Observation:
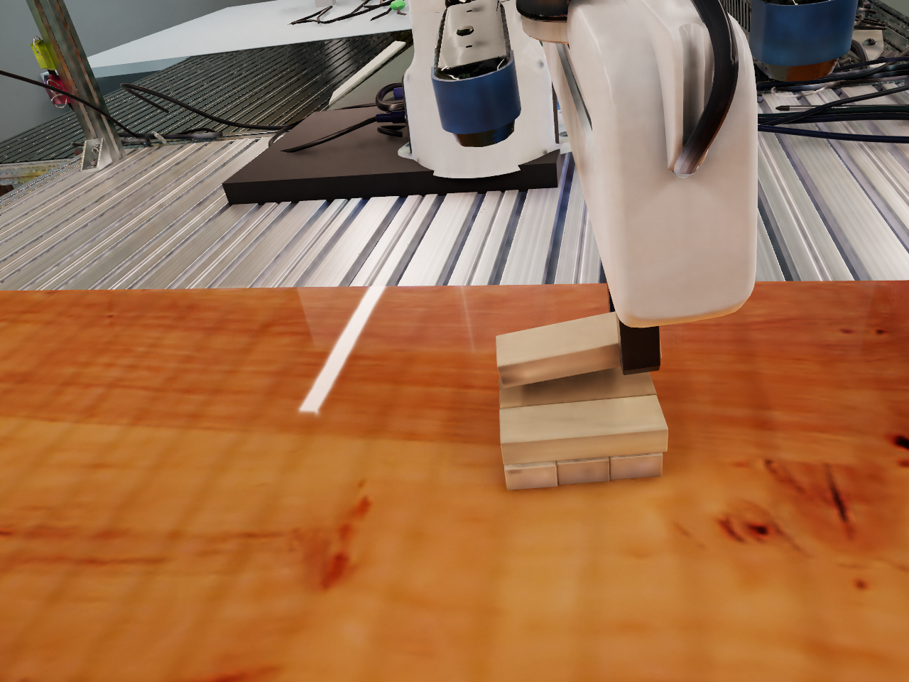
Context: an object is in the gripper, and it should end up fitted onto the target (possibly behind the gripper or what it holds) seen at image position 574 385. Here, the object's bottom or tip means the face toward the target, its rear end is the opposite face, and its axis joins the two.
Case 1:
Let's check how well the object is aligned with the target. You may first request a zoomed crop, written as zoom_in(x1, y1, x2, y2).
zoom_in(390, 220, 720, 550)
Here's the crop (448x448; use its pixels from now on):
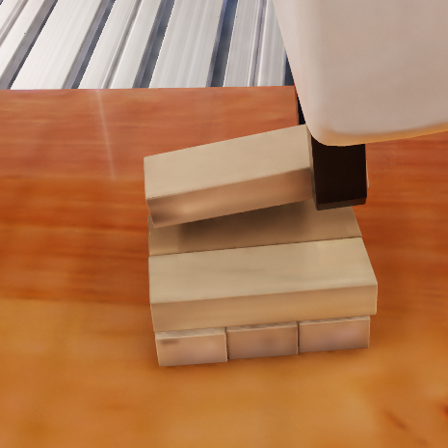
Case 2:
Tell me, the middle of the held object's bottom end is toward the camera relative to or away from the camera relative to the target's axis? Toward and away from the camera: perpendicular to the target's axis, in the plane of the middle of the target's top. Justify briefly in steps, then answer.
Bottom at (255, 187), target at (250, 224)
Gap along the axis ≈ 14.1 mm
Pushed straight on, it lands at (256, 218)
Its miss has a component of 5.8 px away from the camera
Scale that way ≈ 1.72 px/mm
Offset = 5.8 / 1.72 = 3.4 mm
Answer: away
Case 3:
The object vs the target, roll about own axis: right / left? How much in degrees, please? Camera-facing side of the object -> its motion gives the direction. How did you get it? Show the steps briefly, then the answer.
Across its bottom, its midline runs from (153, 207) to (361, 166)
Matched to the target, that would run from (153, 207) to (361, 166)
So it's rolled about 0°
Answer: 0 degrees
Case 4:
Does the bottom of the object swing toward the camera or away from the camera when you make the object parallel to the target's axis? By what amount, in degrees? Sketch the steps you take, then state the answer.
If it were straight, the object would be seen about 53° from end-on
It's seen about 49° from end-on
Its rear end leans 53 - 49 = 4° toward the camera, so its bottom points away from the camera
Answer: toward, 4 degrees
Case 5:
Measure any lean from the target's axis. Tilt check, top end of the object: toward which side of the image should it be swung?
Right
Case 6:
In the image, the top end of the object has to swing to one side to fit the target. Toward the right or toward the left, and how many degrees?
Toward the right, 7°
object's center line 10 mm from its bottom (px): (250, 166)
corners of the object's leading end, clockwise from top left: (152, 186), (354, 145), (369, 188), (154, 229)
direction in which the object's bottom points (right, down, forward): [0.27, 0.76, 0.59]
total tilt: 8 degrees
